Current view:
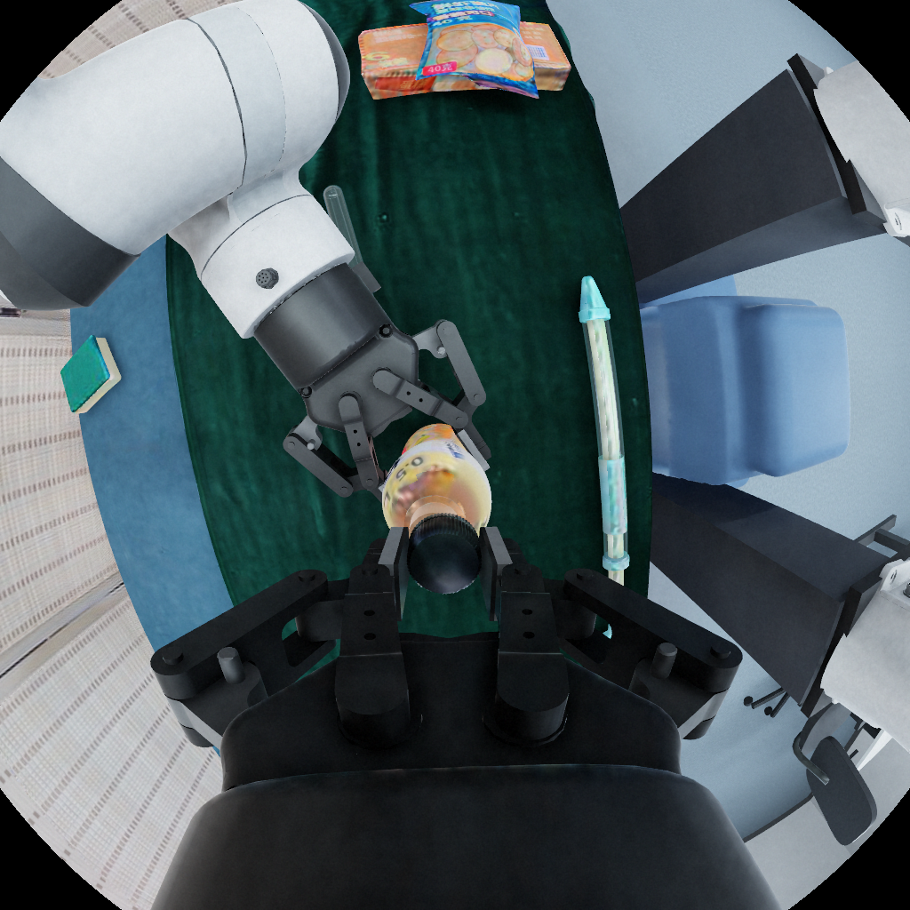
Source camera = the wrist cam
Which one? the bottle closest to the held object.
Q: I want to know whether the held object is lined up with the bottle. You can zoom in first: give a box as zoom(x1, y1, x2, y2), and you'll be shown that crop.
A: zoom(370, 460, 510, 600)
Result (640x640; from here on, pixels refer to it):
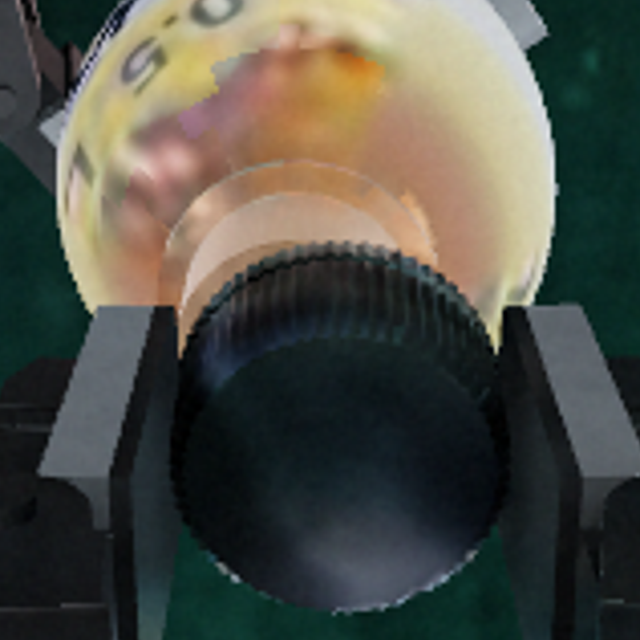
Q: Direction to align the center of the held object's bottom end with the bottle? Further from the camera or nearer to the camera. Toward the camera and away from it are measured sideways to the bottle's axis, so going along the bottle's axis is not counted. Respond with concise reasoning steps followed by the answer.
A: Leading end at (338, 390), bottle at (297, 358)
Gap along the axis ≈ 12.0 mm
Pushed straight on, it lands at (337, 340)
Its miss has a component of 18.1 px nearer to the camera
Scale that way ≈ 9.31 px/mm
Offset = 18.1 / 9.31 = 1.9 mm
Answer: further
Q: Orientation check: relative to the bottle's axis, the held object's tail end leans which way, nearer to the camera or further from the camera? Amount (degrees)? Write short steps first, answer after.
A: Leading end at (338, 390)
10 mm back along its center line: (339, 440)
If it were straight, that would be at (339, 436)
The difference has a component of 3.9 px further from the camera
At about 10.3 px/mm, that's 3.9 / 10.3 = 0.4 mm
Its tail end leans asin(0.4 / 10) = 2° that way, so its leading end points nearer to the camera
Answer: 2 degrees further
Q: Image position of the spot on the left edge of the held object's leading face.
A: (176, 387)
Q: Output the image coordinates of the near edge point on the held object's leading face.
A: (341, 239)
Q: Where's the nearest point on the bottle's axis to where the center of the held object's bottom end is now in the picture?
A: (295, 408)
